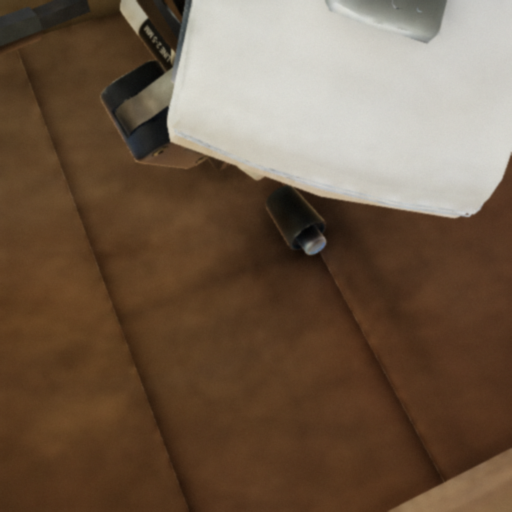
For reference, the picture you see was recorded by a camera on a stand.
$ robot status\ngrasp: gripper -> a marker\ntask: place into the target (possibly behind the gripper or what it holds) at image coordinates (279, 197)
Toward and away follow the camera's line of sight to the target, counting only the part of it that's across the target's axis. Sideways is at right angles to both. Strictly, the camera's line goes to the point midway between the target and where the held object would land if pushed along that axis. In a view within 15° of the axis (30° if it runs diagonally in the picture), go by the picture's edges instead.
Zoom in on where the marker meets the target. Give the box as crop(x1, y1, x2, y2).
crop(240, 160, 340, 260)
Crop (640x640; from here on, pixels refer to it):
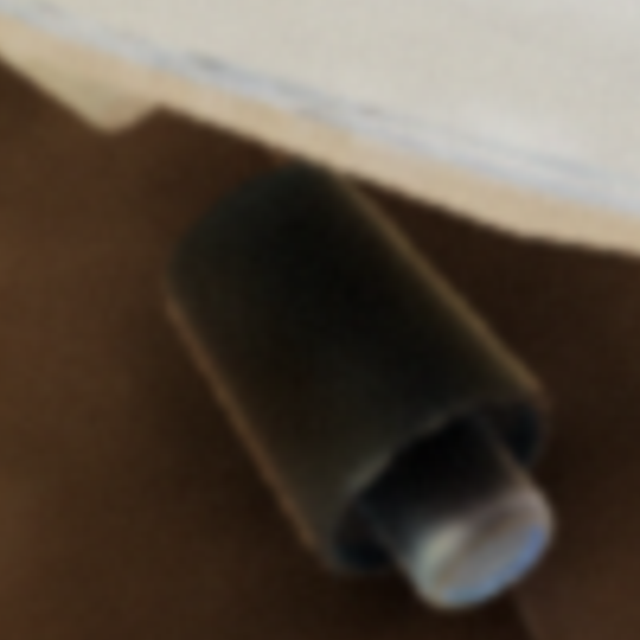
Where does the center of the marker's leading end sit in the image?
[146, 94]
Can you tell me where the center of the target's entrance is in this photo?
[254, 240]
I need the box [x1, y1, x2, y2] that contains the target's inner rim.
[165, 165, 342, 312]
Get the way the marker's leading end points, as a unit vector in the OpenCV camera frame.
[0.56, 0.80, -0.21]
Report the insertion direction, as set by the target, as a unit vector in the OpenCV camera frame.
[0.52, 0.75, -0.42]
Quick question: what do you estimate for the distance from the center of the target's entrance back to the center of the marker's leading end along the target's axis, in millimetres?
14.4
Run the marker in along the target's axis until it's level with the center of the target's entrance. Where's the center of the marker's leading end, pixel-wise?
[253, 239]
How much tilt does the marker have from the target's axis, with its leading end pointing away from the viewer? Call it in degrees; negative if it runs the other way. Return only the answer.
13
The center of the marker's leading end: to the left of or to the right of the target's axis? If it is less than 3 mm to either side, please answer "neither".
neither
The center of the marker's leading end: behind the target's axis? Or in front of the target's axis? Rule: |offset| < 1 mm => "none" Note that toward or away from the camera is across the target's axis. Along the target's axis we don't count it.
none
